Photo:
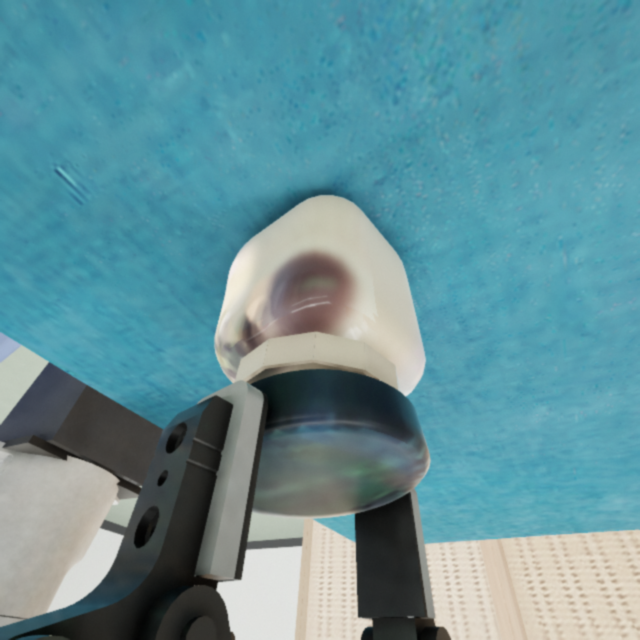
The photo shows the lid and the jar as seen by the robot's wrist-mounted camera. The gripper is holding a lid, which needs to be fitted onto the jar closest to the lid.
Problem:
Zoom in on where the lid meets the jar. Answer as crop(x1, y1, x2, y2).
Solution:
crop(160, 300, 490, 630)
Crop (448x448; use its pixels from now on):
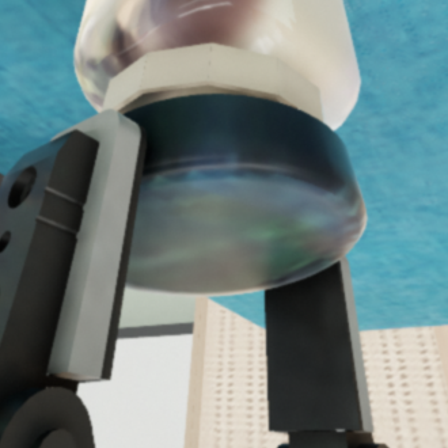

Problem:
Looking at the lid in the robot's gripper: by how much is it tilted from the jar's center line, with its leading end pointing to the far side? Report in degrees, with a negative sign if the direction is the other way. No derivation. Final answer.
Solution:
3

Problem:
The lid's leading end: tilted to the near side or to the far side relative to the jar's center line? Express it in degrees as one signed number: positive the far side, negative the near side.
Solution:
3

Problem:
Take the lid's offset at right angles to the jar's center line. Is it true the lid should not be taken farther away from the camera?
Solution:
No

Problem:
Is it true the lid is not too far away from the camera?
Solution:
Yes

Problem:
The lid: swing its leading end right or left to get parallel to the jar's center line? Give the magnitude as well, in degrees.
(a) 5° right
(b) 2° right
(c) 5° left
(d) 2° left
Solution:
a

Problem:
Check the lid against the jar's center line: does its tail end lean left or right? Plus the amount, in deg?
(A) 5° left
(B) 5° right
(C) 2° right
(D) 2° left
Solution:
B
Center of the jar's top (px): [212, 154]
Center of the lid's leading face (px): [207, 184]
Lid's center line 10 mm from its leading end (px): [208, 226]
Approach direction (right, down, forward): [0.06, -0.71, 0.71]
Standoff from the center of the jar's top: 0.0110 m
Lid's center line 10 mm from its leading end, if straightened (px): [204, 227]
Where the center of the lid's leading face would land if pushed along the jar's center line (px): [211, 144]
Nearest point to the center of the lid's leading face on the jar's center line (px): [209, 195]
